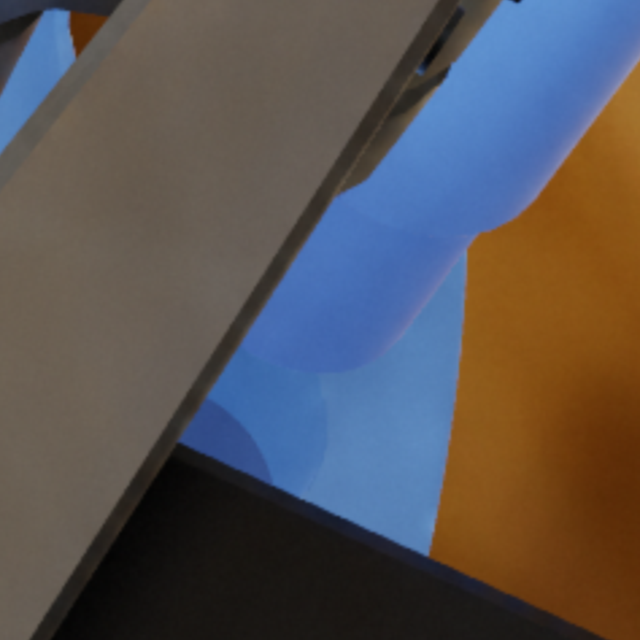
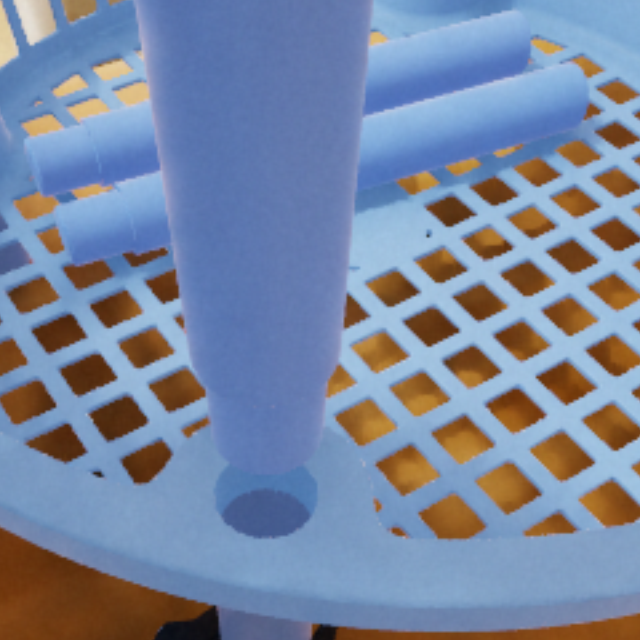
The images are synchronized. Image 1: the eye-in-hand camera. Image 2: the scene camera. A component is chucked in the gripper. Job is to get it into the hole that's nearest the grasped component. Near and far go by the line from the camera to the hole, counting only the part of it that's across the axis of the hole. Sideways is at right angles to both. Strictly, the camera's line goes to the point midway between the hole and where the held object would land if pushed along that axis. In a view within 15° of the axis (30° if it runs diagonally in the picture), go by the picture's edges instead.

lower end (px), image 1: [293, 262]
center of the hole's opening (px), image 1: [206, 407]
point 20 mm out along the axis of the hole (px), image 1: [293, 252]
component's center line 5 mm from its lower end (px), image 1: [320, 222]
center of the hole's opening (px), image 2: [266, 493]
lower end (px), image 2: [267, 431]
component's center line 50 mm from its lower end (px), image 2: [259, 153]
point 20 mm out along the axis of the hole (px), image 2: [266, 423]
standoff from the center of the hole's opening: 18.5 mm
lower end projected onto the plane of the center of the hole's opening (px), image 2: [267, 496]
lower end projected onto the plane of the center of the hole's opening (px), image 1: [213, 406]
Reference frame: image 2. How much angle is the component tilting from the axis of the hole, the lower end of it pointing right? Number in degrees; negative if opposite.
1
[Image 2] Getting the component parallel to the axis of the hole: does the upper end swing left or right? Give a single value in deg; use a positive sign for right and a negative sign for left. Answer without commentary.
1
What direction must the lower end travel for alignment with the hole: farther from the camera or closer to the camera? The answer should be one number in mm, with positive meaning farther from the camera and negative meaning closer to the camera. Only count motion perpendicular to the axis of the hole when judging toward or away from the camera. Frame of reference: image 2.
0.5
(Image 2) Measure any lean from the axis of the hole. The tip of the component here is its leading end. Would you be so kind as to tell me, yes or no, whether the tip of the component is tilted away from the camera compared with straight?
Yes
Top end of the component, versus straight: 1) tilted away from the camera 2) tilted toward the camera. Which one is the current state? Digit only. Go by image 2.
2
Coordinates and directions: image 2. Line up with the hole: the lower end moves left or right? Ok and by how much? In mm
left, 0.2 mm
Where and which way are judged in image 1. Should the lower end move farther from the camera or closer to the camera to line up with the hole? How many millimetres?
closer, 0.4 mm
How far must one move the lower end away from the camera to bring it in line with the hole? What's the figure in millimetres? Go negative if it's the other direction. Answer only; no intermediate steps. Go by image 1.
-0.4
